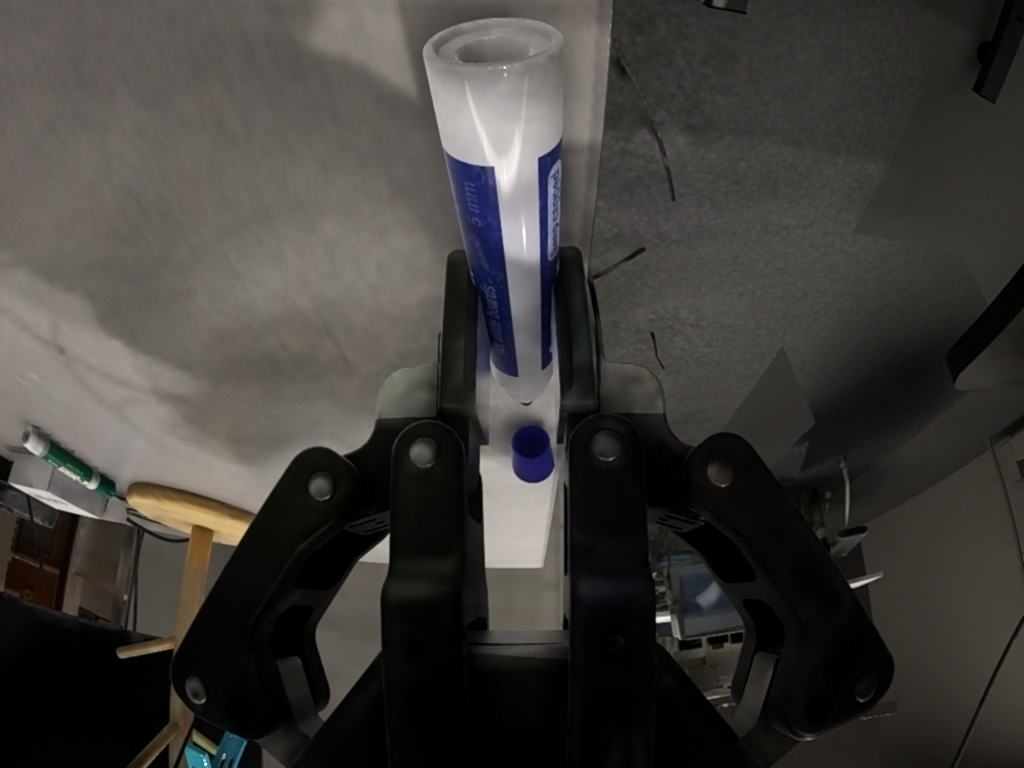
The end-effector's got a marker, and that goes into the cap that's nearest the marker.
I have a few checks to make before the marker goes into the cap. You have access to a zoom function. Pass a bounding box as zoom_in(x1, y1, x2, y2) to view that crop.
zoom_in(440, 310, 640, 510)
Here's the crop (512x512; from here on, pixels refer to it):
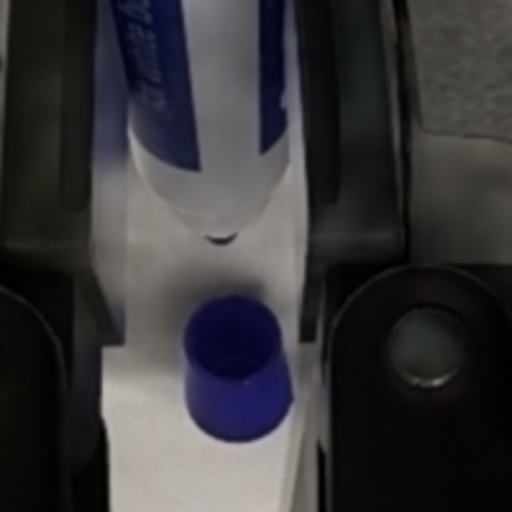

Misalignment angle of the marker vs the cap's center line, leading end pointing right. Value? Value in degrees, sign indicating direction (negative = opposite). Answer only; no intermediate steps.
-1

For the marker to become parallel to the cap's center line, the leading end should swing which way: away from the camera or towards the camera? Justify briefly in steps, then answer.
If it were straight, the marker would be seen about 29° from end-on
It's seen about 23° from end-on
Its back end leans 29 - 23 = 6° towards the camera, so its leading end points away from the camera
So: Towards

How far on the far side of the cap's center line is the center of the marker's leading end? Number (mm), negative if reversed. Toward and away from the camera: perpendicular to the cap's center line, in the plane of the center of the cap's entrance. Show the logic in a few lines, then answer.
Leading end at x=222, y=235, cap at x=232, y=338
Gap along the axis ≈ 38.2 mm
Pushed straight in, it lands at x=236, y=357
Its miss has a component of 18.8 px towards the camera
Scale that way ≈ 5.91 px/mm
Offset = 18.8 / 5.91 = 3.2 mm
So: -3.2
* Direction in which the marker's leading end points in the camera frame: [0.06, 0.43, 0.90]
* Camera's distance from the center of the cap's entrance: 18.5 cm
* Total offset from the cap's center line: 3.2 mm
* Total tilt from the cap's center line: 6 deg
